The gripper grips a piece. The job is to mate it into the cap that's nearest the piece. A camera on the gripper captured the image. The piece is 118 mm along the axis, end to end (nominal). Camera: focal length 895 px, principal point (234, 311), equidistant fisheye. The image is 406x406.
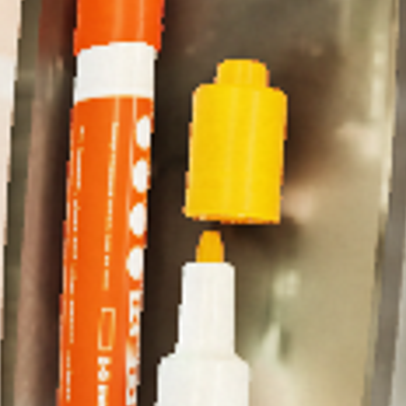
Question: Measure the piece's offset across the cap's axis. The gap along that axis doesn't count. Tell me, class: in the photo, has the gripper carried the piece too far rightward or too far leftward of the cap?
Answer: It has carried it too far leftward.

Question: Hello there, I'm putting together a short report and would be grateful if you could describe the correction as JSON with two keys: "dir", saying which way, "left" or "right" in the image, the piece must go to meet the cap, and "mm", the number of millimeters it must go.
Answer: {"dir": "right", "mm": 3.7}

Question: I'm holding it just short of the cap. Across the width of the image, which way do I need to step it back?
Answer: To the right.

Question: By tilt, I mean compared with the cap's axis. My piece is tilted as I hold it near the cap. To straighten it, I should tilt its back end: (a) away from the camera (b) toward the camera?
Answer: a

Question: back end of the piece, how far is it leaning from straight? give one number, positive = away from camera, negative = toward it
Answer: -9°
